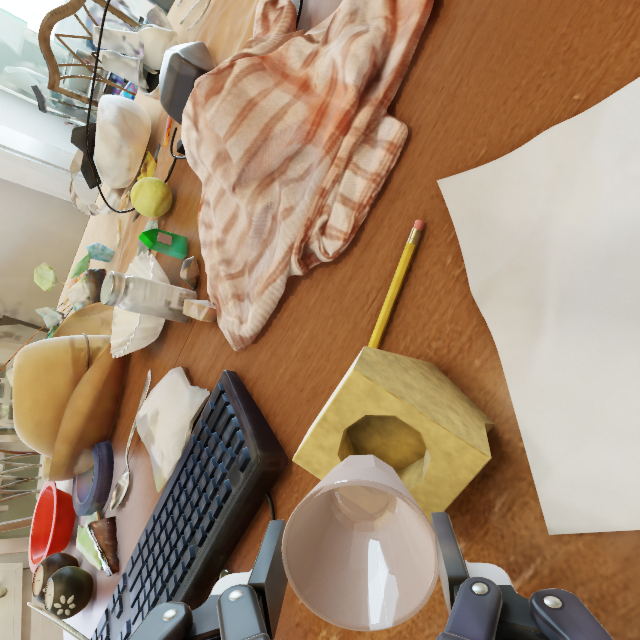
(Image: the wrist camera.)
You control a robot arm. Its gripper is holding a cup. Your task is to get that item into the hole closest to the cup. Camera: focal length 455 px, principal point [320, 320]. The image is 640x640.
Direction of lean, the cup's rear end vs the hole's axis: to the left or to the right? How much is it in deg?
5° right

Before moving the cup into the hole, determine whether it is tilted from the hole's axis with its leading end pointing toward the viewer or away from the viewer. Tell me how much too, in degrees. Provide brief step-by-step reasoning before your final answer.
Leading end at [363, 487]
50 mm back along its center line: [359, 546]
If it were straight, that would be at [344, 564]
The difference has a component of 20.2 px toward the viewer
At about 2.09 px/mm, that's 20.2 / 2.09 = 9.7 mm
Its rear end leans asin(9.7 / 50) = 11° that way, so its leading end points away from the viewer
Answer: 11° away

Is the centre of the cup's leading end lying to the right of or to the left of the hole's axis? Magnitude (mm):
5.6 mm left

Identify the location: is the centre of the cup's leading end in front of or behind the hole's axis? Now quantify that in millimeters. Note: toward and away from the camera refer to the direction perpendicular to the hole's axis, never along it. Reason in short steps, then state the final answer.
Leading end at [363, 487], hole at [382, 455]
Gap along the axis ≈ 16.1 mm
Pushed straight in, it lands at [368, 469]
Its miss has a component of 17.2 px away from the viewer
Scale that way ≈ 1.67 px/mm
Offset = 17.2 / 1.67 = 10.3 mm
Answer: 10.3 mm behind
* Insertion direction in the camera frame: [0.24, -0.25, 0.94]
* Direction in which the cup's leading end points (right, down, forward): [0.12, -0.08, 0.99]
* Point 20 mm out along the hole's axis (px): [378, 478]
